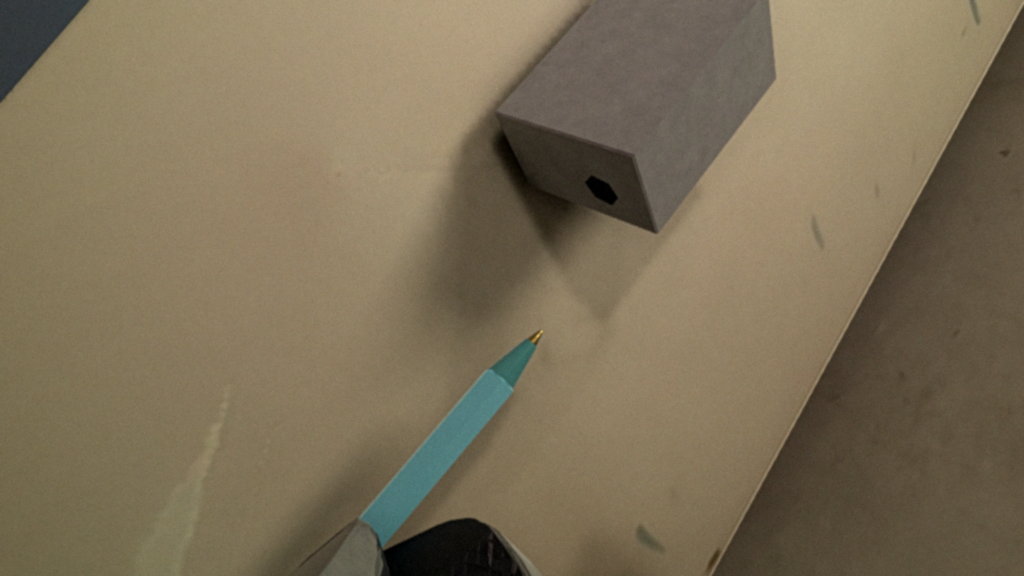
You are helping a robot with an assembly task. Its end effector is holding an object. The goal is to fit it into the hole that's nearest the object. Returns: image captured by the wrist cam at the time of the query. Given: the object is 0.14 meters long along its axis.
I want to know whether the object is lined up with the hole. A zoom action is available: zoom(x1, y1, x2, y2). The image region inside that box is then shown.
zoom(440, 60, 790, 410)
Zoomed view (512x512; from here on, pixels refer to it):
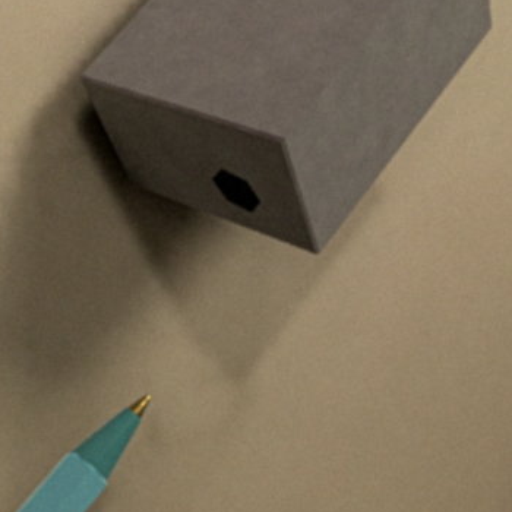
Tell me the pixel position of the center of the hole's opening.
(236, 191)
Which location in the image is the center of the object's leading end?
(148, 396)
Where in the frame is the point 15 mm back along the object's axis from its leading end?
(81, 474)
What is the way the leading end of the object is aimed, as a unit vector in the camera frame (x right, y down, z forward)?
[0.64, -0.73, 0.23]
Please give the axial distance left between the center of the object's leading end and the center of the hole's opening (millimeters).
32.4 mm
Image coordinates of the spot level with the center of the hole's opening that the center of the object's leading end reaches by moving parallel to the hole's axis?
(273, 236)
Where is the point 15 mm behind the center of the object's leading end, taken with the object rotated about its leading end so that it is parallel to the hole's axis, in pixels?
(85, 476)
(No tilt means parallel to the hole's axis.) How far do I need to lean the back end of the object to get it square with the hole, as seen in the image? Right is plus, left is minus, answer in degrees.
2°
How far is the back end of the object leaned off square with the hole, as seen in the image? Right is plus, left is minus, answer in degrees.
-2°
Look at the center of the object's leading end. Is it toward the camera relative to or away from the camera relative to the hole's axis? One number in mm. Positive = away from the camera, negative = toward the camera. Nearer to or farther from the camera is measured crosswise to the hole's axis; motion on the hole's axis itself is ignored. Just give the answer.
4.3
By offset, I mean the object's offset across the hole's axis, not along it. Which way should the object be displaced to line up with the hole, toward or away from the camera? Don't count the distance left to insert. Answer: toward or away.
toward
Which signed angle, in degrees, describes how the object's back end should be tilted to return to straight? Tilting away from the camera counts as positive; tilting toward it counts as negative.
-3°
